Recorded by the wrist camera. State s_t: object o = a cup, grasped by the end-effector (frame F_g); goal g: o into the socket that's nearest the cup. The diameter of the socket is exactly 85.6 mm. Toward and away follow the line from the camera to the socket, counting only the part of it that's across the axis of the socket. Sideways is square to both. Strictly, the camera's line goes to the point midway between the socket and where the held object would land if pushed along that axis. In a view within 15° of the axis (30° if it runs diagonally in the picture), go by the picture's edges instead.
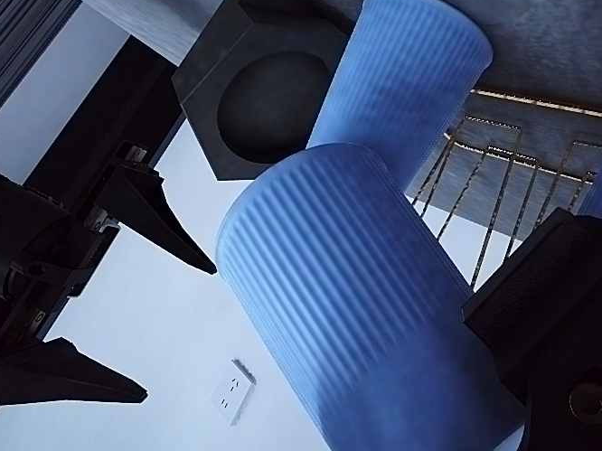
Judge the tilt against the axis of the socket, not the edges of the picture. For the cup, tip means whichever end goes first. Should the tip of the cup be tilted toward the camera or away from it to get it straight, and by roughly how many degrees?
Away from the camera, 4°

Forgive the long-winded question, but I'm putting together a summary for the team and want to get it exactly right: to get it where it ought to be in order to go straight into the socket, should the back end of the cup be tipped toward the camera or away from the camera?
Toward

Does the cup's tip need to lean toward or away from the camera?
It needs to lean away from the camera.

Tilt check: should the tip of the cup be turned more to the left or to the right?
right

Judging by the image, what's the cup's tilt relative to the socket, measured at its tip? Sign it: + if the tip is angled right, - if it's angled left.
-3°

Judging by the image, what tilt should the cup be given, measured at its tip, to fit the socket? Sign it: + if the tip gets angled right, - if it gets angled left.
3°

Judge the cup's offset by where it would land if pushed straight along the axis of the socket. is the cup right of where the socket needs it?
no

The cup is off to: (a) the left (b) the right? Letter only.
a

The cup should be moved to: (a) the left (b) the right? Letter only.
b

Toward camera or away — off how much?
20.9 mm toward the camera.

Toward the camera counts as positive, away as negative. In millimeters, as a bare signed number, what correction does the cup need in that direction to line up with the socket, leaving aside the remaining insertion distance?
-20.9
